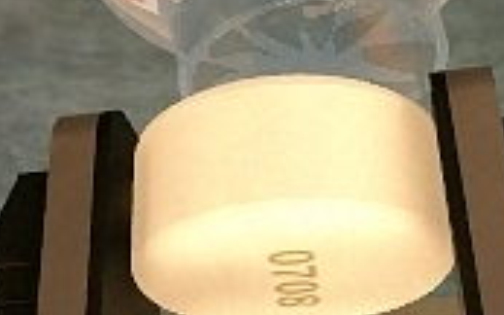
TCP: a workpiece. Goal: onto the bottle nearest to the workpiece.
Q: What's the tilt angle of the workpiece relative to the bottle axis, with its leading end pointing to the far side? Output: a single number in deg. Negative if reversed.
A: -1
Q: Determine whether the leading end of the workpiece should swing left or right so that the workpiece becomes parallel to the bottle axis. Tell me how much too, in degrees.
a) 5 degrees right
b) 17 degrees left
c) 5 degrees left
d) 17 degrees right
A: c
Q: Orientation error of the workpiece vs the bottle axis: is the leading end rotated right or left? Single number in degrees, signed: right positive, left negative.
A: 5
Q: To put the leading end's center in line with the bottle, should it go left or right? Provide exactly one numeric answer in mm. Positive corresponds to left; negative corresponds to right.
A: -4.6
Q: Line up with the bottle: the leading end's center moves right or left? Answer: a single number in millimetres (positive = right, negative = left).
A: 4.6
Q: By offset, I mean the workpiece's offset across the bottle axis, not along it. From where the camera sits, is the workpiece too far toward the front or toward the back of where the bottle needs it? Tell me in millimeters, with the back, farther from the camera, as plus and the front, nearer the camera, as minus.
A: -1.8 mm
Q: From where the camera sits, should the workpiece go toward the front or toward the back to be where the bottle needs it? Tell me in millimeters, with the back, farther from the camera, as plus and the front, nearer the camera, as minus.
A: +1.8 mm
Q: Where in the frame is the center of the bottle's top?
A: (324, 128)
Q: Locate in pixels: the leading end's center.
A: (288, 146)
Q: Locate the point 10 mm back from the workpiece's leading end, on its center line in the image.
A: (292, 225)
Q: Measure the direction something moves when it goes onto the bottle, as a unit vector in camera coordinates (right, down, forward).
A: [-0.14, -0.83, 0.54]
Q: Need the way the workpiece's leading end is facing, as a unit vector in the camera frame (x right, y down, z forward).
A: [-0.06, -0.85, 0.52]
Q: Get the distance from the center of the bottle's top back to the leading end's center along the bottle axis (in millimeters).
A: 2.7
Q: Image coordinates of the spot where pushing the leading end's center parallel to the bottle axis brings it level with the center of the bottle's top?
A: (285, 127)
